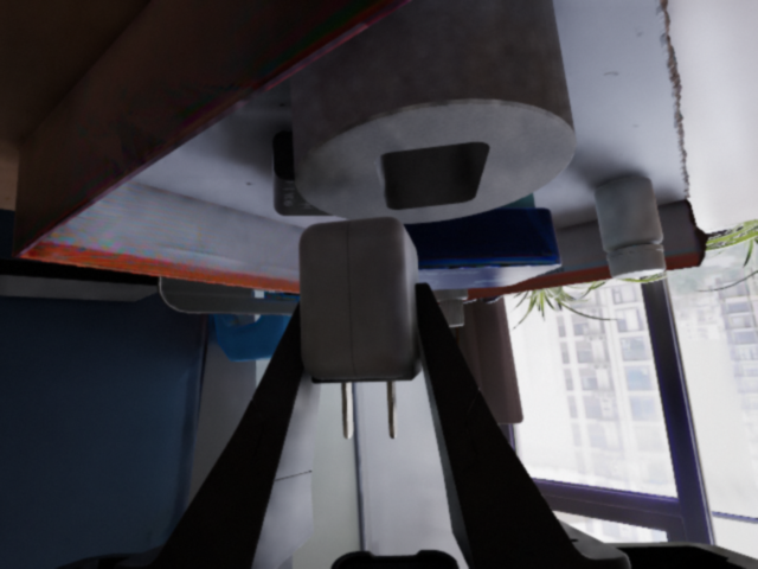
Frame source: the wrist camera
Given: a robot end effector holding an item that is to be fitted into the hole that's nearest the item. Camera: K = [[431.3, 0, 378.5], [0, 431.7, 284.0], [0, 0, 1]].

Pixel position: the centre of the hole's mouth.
(431, 181)
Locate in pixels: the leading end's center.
(363, 232)
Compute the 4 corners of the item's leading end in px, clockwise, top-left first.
(301, 221), (397, 211), (413, 240), (338, 247)
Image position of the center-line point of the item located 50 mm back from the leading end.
(371, 404)
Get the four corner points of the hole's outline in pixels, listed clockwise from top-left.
(372, 154), (492, 139), (474, 201), (387, 211)
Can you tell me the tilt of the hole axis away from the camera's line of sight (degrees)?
67°
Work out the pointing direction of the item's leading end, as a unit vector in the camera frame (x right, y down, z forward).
[-0.05, -0.99, 0.12]
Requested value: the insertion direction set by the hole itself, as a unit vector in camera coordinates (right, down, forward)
[-0.08, -0.98, 0.18]
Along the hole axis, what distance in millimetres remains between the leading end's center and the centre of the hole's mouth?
14.8 mm
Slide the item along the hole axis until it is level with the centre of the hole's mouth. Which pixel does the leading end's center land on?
(360, 185)
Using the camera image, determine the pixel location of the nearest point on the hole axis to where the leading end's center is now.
(435, 227)
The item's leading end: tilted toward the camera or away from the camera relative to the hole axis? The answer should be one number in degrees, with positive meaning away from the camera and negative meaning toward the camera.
-3
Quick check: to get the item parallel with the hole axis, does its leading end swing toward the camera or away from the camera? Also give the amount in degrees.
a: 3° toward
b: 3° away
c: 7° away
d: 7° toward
b
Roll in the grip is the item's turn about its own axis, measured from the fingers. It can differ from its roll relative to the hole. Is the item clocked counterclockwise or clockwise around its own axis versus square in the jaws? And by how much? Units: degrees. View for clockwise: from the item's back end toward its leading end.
Counterclockwise, 7°
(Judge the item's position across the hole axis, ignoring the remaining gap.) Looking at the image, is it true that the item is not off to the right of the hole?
Yes
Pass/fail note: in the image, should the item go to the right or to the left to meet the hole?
To the right
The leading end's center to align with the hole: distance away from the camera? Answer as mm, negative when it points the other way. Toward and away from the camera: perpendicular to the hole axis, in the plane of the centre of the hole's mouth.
2.4
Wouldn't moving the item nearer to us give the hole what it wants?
No
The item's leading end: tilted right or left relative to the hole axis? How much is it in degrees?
Right, 2°
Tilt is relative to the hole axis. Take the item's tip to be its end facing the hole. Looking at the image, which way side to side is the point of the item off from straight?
Right
